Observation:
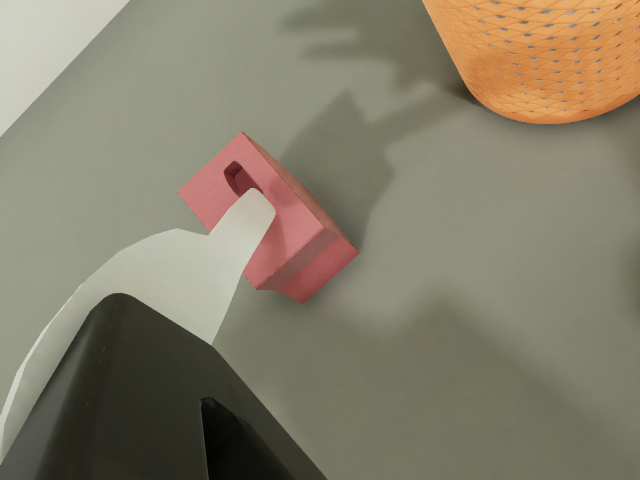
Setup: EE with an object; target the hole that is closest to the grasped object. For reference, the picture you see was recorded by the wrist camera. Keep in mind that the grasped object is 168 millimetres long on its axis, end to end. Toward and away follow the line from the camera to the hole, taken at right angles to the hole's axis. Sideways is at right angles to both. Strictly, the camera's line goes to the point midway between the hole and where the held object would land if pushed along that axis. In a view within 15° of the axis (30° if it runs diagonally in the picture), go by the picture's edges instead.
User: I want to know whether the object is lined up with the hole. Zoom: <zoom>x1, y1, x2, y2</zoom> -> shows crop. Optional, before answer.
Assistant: <zoom>190, 120, 360, 290</zoom>
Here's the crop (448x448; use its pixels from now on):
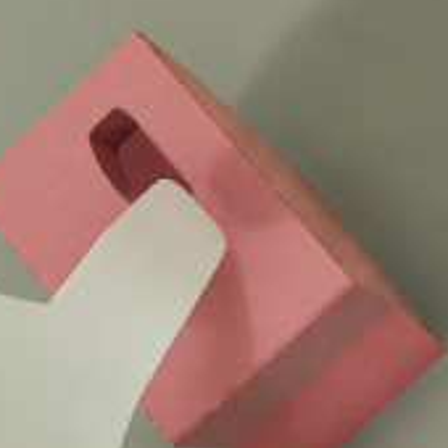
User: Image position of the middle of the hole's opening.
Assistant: (136, 168)
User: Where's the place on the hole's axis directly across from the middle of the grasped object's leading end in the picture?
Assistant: (119, 158)
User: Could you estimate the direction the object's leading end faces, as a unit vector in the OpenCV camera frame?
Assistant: [-0.01, -0.18, 0.98]
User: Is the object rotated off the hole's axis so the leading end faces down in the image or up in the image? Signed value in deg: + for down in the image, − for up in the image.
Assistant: -8
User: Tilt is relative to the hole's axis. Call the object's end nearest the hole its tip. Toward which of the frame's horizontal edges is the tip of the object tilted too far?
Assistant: Toward the top edge
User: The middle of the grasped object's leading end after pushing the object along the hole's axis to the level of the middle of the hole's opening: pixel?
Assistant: (207, 220)
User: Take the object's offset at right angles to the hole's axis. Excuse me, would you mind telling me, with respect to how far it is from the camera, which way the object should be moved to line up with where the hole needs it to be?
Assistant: Farther from the camera
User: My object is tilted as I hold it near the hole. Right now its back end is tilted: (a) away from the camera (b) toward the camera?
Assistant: b
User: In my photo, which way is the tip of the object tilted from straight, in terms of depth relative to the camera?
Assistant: Away from the camera
